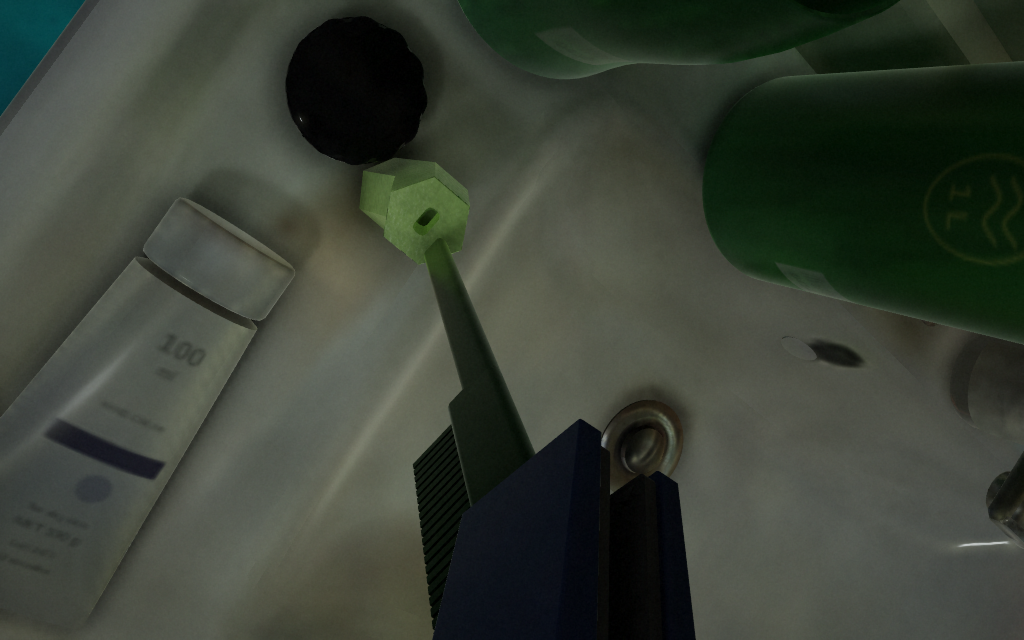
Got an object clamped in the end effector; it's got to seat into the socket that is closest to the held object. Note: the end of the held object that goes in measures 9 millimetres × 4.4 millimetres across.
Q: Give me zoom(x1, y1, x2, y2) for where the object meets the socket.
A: zoom(360, 180, 510, 330)
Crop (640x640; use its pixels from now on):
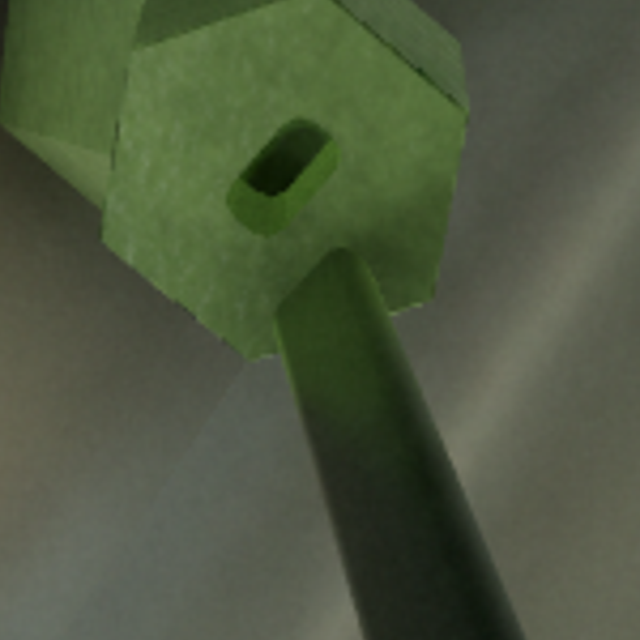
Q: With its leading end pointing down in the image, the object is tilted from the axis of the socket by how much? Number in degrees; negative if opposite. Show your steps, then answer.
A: Leading end at (320, 294)
50 mm back along its center line: (380, 463)
If it were straight, that would be at (312, 480)
The difference has a component of 14.9 px up in the image
At about 14.31 px/mm, that's 14.9 / 14.31 = 1.0 mm
Its rear end leans asin(1.0 / 50) = 1° that way, so its leading end points down in the image
Answer: 1
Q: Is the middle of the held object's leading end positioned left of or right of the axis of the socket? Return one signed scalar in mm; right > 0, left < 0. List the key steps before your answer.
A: Leading end at (320, 294), socket at (283, 177)
Gap along the axis ≈ 3.2 mm
Pushed straight in, it lands at (321, 284)
Its miss has a component of 34.3 px right
Scale that way ≈ 12.55 px/mm
Offset = 34.3 / 12.55 = 2.7 mm
Answer: 2.7
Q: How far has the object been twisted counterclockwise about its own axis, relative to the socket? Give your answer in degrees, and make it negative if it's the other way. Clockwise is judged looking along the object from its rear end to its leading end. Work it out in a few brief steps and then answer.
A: Across its leading end, its midline runs from (282, 335) to (358, 252)
Matched to the socket, that would run from (284, 336) to (357, 251)
So it's rolled about 2° clockwise
Answer: -2
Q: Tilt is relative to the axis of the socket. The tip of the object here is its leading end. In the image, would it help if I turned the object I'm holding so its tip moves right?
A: Yes
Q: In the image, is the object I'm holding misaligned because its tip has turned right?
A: No
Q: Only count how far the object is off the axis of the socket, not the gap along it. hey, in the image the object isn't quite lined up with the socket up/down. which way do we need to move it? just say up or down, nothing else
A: up
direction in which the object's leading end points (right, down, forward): [-0.16, -0.30, 0.94]
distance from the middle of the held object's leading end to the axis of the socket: 9.2 mm
